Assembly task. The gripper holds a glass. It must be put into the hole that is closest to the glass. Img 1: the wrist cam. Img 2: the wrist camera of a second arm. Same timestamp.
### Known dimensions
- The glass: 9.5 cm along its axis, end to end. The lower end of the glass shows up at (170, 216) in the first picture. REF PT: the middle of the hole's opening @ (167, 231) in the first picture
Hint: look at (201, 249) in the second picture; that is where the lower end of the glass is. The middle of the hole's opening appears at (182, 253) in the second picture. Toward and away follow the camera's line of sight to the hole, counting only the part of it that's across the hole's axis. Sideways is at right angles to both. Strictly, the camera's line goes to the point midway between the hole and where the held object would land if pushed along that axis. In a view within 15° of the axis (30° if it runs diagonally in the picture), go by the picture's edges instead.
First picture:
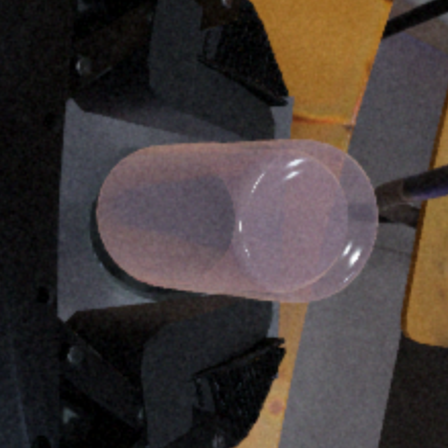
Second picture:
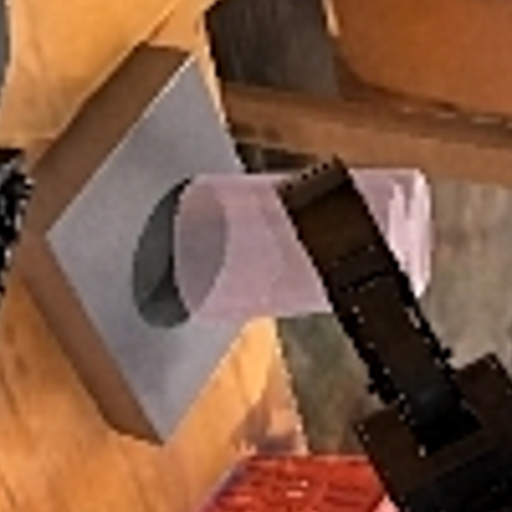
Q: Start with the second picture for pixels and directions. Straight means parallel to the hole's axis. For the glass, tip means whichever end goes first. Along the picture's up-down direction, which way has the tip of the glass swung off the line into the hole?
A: Downward
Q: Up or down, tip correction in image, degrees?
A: Up 15°
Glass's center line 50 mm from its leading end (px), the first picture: (235, 220)
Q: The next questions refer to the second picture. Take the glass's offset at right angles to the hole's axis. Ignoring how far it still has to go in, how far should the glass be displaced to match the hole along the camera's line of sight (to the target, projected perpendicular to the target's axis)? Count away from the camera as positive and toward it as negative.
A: +5.3 mm
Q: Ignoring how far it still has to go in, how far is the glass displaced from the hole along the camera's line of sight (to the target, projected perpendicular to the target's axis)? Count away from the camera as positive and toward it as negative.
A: -5.3 mm
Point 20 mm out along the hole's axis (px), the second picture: (221, 262)
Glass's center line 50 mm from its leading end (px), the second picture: (317, 242)
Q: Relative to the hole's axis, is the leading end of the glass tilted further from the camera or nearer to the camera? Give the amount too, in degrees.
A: Nearer, 11 degrees
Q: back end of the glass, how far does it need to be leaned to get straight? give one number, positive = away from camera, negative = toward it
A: -11°
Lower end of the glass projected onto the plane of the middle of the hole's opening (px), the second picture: (176, 243)
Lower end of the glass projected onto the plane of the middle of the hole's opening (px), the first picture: (167, 216)
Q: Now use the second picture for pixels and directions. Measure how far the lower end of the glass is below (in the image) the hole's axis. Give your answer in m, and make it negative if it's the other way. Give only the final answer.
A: -0.0035
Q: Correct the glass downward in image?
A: Yes
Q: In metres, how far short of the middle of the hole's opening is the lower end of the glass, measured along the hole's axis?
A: Hard to tell from this far: about 0.0000 to 0.0260 m. A closer look would help.
